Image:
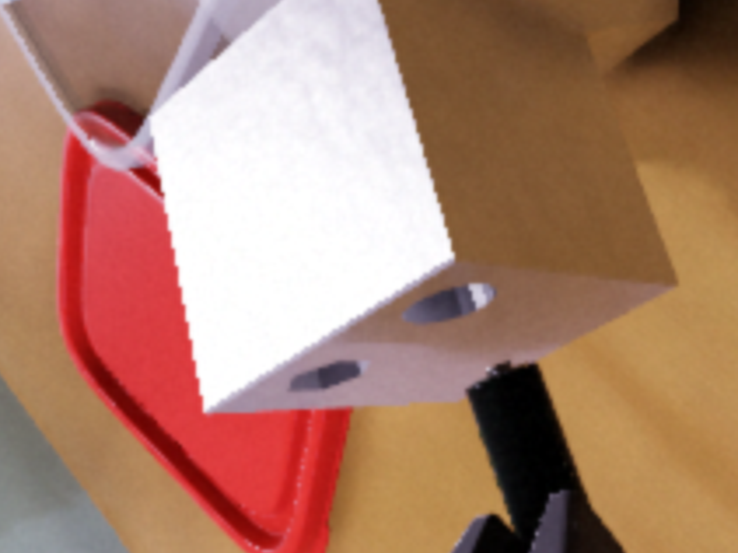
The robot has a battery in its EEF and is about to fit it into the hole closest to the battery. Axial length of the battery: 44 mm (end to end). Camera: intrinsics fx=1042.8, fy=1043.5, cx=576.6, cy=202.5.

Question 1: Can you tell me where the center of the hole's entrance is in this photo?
x=449, y=304
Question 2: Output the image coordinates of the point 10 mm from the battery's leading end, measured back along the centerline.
x=524, y=437
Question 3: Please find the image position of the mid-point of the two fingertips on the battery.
x=548, y=529
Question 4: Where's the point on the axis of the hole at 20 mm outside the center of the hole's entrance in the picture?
x=491, y=448
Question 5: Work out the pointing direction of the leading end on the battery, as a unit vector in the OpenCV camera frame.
[-0.35, -0.93, 0.13]
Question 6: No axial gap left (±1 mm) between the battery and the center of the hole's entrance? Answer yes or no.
No
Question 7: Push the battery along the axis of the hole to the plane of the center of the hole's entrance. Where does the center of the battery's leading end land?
x=476, y=296
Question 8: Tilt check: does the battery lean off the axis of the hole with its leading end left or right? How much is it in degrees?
Left, 3.5 degrees
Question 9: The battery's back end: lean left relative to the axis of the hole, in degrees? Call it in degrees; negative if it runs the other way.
-3.5
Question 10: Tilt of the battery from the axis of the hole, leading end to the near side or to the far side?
Near side
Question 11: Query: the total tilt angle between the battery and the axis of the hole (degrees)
13.7 degrees
